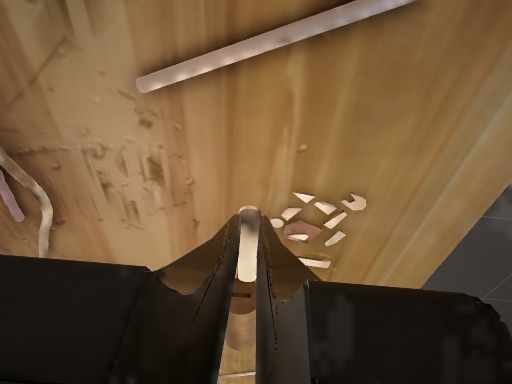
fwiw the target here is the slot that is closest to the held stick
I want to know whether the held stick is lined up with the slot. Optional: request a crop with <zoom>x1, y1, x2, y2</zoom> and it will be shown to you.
<zoom>200, 240, 300, 340</zoom>
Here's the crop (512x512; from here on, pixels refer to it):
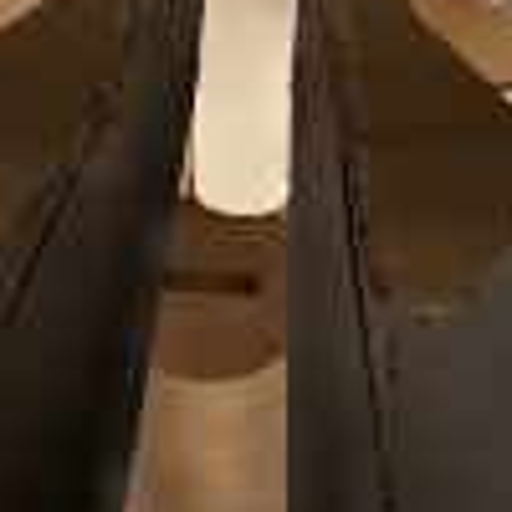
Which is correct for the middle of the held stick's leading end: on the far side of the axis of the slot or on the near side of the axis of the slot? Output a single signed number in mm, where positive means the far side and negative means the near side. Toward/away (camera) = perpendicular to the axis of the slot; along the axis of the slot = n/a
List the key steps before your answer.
Leading end at [239, 207], slot at [211, 282]
Gap along the axis ≈ 12.8 mm
Pushed straight in, it lands at [237, 265]
Its miss has a component of 17.0 px to the far side
Scale that way ≈ 8.28 px/mm
Offset = 17.0 / 8.28 = 2.1 mm
=> 2.1
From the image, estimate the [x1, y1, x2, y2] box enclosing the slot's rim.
[162, 267, 260, 297]
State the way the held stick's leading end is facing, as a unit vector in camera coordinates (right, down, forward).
[-0.05, 0.70, 0.71]
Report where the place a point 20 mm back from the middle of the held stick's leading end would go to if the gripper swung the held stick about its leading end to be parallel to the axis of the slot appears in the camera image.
[243, 103]
